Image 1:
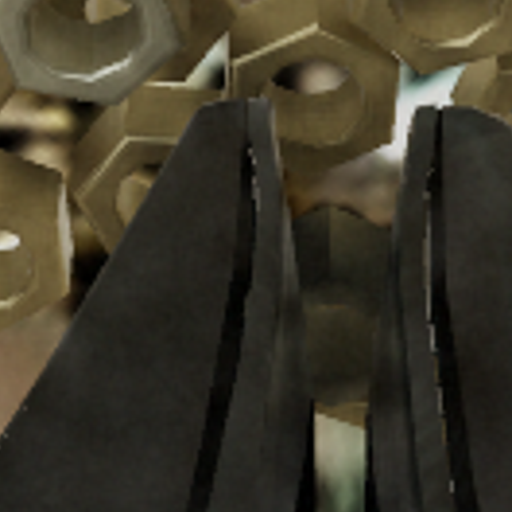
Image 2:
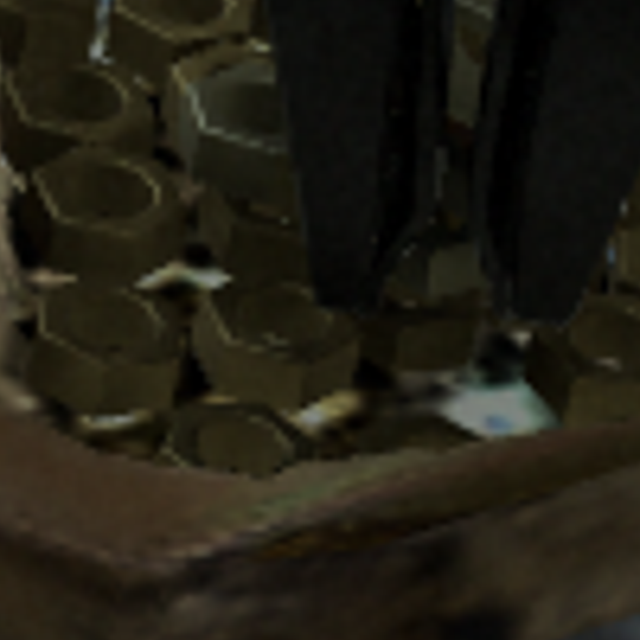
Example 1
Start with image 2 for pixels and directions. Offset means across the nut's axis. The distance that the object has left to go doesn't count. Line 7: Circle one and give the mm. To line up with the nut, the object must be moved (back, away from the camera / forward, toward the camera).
Back, away from the camera, 4.3 mm

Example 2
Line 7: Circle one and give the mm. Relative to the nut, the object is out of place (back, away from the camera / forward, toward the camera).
Forward, toward the camera, 4.3 mm

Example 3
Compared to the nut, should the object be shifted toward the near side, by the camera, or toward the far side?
Toward the far side, 4.3 mm.

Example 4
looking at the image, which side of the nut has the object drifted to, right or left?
right

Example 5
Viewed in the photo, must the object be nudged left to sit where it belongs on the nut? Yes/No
Yes

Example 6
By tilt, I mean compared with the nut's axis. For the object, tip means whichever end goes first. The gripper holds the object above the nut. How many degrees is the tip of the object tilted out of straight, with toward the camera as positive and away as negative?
-7.5°

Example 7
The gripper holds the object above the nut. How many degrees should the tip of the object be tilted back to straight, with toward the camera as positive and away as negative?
+7.5°

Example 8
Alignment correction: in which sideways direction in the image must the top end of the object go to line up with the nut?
Right
